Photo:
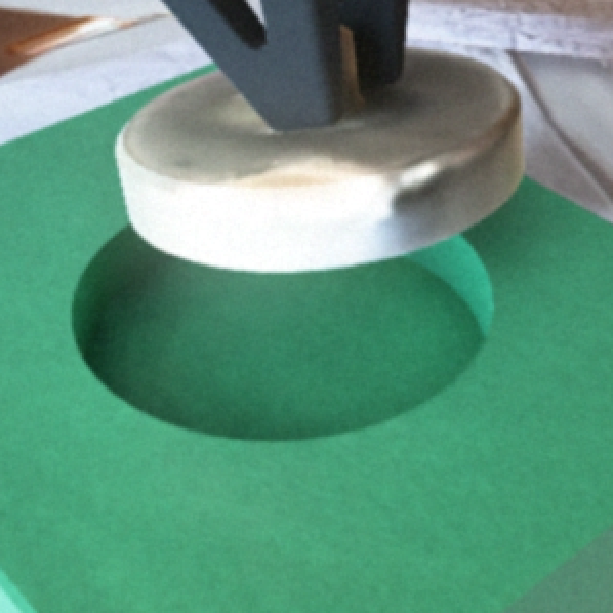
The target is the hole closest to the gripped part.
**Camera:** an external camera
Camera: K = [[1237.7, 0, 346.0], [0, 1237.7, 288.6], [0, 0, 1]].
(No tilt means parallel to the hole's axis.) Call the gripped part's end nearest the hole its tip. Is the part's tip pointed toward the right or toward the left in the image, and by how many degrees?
Toward the right, 5.7°

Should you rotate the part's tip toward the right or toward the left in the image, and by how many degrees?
Toward the left, 5.7°

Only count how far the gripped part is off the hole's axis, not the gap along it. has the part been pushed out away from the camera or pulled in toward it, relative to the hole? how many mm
pushed out away from the camera, 17.7 mm

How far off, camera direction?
17.7 mm too far from the camera.

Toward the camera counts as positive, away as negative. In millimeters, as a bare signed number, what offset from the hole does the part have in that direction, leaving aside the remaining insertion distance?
-17.7

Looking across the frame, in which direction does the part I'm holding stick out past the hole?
To the right.

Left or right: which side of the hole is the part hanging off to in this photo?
right

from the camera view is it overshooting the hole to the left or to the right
to the right

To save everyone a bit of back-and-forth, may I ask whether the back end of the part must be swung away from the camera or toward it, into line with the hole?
Toward

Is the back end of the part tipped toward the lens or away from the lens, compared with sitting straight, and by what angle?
Away from the lens, 9.9°

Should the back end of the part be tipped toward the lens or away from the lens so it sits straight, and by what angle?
Toward the lens, 9.9°
